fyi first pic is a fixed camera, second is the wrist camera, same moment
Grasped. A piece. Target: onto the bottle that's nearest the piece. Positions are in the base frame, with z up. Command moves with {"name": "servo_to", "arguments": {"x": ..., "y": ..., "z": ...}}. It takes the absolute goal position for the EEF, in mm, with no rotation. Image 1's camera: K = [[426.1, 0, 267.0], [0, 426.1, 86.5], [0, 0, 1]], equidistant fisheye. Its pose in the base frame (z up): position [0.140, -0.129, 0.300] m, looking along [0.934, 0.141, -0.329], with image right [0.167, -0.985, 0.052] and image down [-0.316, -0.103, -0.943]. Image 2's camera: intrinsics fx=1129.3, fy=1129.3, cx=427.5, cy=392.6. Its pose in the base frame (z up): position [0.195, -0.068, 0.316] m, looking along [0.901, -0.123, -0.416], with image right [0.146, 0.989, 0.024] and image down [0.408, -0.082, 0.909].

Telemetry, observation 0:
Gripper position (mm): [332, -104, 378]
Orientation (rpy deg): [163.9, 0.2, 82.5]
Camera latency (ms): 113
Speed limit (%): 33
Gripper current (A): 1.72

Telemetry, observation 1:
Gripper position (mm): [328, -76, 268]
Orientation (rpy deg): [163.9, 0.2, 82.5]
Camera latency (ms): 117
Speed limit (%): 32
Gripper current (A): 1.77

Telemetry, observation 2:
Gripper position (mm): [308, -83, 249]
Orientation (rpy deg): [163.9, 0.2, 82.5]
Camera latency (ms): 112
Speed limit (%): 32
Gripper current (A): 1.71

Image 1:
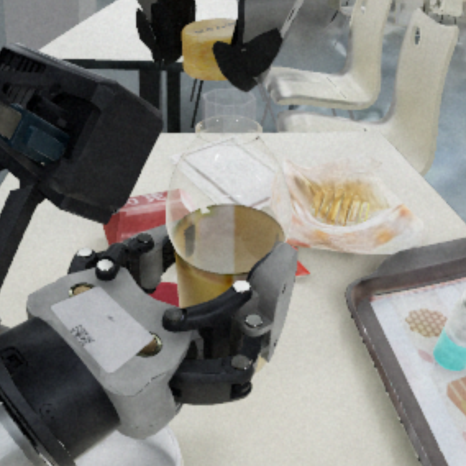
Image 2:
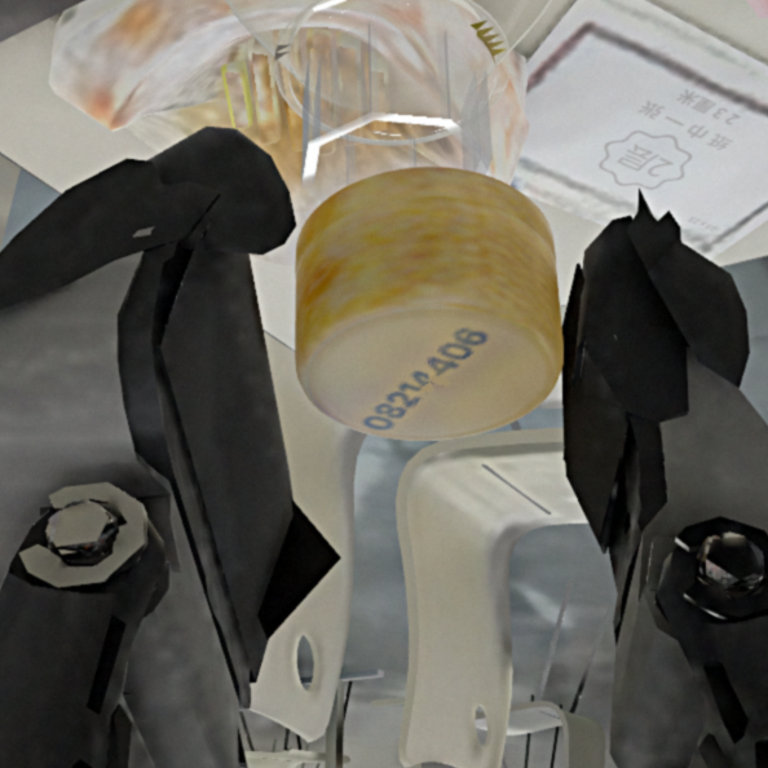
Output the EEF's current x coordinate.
308 mm
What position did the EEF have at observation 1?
[328, -76, 268]
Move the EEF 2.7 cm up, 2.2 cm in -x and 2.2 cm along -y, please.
{"name": "servo_to", "arguments": {"x": 286, "y": -105, "z": 276}}
